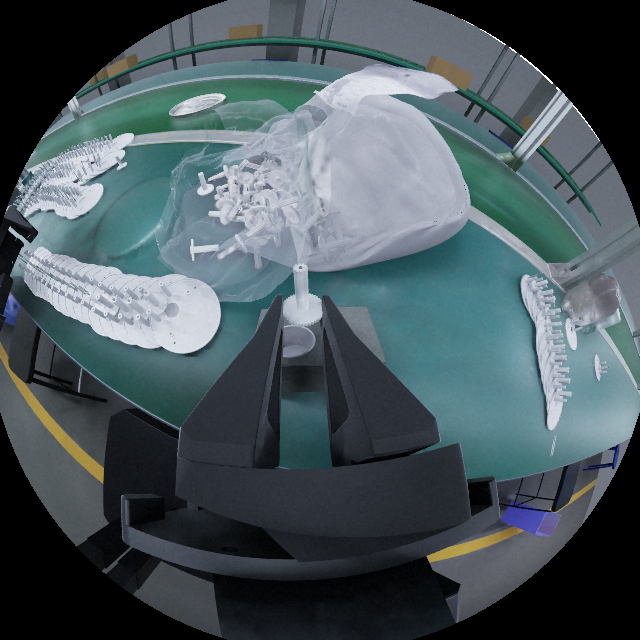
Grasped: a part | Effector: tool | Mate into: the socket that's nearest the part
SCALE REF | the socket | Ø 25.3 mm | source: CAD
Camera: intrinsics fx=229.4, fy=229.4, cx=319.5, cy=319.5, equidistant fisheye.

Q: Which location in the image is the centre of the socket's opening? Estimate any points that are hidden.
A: (291, 340)
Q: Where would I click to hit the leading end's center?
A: (302, 311)
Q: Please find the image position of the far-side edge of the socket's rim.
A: (291, 326)
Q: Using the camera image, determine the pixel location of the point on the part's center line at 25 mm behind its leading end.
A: (300, 272)
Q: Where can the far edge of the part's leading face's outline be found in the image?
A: (301, 296)
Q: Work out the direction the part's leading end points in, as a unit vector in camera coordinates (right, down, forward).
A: [-0.02, 0.63, 0.78]
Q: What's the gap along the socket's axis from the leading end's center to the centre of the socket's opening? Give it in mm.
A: 23.8 mm
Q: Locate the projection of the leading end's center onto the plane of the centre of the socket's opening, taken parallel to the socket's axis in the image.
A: (304, 346)
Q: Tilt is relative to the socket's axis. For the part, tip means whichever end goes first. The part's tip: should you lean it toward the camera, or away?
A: toward
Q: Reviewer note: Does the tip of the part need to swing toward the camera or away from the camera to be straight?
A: The tip needs to swing 13° toward the camera.
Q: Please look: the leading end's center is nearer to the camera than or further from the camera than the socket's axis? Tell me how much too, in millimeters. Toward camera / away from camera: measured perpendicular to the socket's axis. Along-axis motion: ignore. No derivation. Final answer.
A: Nearer, 6.0 mm
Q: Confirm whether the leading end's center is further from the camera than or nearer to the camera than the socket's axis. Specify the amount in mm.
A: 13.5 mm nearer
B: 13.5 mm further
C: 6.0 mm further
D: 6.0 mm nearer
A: D
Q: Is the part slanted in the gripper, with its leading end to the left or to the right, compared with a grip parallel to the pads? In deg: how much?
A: Right, 4 degrees
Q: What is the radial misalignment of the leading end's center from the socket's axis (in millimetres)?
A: 9.2 mm
